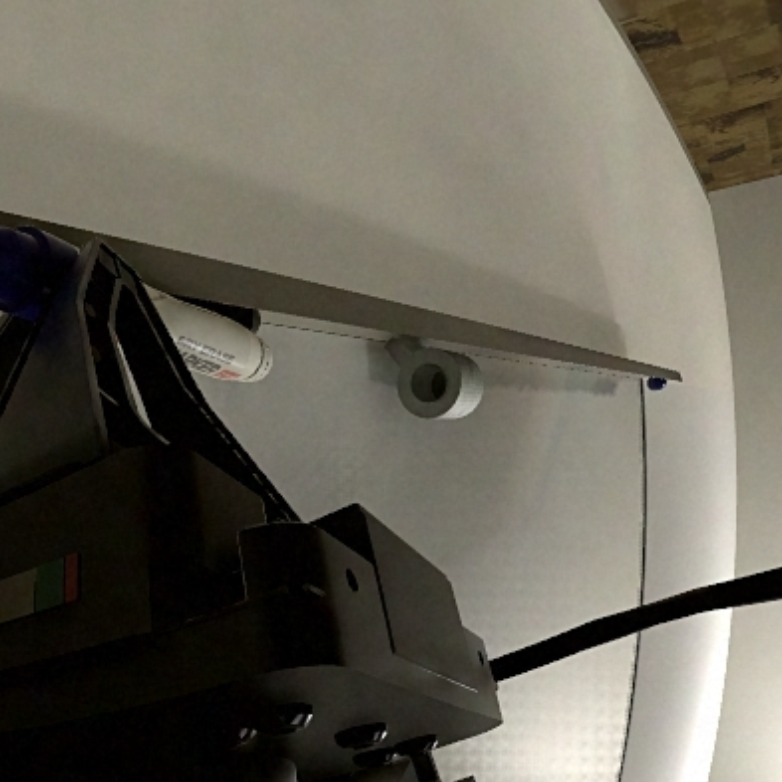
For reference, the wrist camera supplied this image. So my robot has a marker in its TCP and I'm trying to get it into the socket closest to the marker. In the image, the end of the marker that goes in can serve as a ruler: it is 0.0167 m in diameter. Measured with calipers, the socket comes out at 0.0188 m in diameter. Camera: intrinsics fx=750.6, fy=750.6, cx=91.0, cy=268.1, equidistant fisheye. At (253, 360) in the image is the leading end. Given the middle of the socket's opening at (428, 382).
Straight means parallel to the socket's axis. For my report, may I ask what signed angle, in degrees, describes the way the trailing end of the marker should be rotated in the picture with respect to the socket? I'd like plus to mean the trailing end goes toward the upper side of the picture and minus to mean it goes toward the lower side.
-6.0°

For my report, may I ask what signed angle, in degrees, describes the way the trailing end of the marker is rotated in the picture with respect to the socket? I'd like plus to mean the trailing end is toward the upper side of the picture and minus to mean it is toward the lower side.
+6.0°

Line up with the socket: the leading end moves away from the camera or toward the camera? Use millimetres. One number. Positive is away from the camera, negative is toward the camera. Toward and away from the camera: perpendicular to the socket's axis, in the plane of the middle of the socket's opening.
0.1

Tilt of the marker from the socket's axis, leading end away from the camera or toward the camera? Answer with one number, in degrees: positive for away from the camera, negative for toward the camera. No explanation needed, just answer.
6.5
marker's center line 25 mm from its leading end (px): (214, 345)
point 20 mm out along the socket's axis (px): (414, 381)
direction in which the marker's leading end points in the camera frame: [0.61, 0.27, 0.75]
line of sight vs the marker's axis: 27.5 degrees
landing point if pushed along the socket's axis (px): (428, 383)
